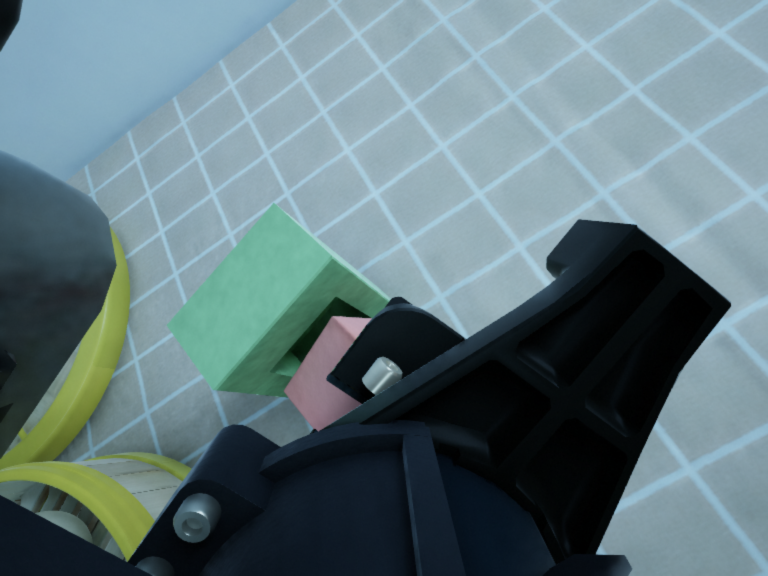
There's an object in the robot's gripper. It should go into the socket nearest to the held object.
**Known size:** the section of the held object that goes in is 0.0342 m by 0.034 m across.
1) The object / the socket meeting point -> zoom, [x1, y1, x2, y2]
[190, 230, 410, 450]
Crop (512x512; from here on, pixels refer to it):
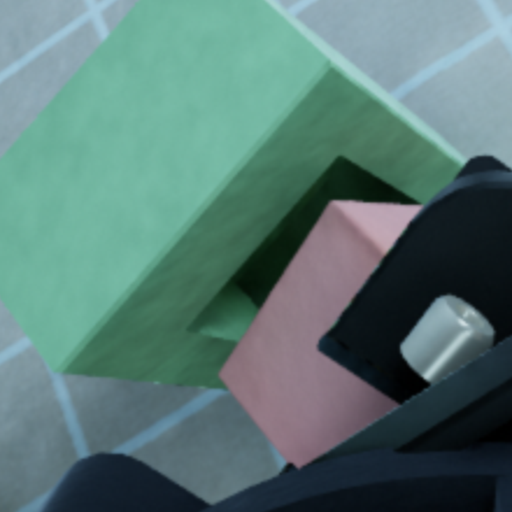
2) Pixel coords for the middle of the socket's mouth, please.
(315, 262)
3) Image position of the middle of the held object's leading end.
(340, 284)
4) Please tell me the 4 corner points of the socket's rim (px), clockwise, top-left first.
(339, 154), (424, 205), (295, 352), (183, 331)
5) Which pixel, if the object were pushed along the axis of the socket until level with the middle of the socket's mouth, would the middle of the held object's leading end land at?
(314, 257)
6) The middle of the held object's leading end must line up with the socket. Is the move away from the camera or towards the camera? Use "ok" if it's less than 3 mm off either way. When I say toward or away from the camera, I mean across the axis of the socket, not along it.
ok
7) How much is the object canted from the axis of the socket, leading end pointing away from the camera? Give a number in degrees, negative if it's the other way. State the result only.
2
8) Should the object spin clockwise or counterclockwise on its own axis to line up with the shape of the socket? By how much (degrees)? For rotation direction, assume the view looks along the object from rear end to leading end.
Clockwise, 15°
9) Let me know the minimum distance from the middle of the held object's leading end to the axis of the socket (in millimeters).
1.8 mm
